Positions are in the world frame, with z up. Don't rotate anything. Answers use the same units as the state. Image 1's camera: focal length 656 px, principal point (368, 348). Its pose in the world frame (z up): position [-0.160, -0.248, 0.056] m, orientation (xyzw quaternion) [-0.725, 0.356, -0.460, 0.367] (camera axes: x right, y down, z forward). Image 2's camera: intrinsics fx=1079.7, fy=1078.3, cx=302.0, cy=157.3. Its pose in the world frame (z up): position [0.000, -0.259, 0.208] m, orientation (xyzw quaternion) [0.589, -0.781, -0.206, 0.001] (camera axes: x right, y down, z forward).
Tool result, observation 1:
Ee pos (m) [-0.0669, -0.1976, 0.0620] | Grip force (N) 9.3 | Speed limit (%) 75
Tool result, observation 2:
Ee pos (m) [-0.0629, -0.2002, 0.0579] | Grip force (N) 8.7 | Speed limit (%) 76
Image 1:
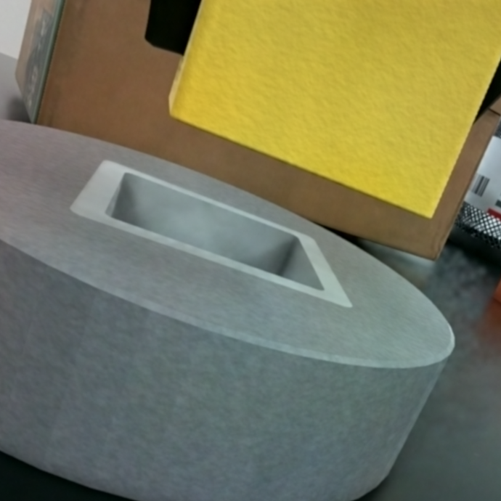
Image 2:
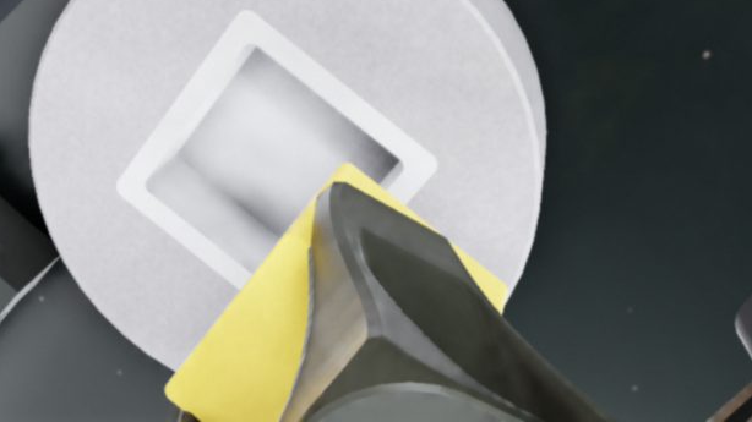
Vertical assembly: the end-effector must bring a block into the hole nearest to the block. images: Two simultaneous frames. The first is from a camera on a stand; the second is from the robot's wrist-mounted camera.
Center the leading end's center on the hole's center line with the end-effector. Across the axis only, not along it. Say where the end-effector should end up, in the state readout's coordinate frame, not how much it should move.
[-0.0442, -0.1832, 0.0579]
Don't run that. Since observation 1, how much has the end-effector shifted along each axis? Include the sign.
[0.0040, -0.0026, -0.0041]
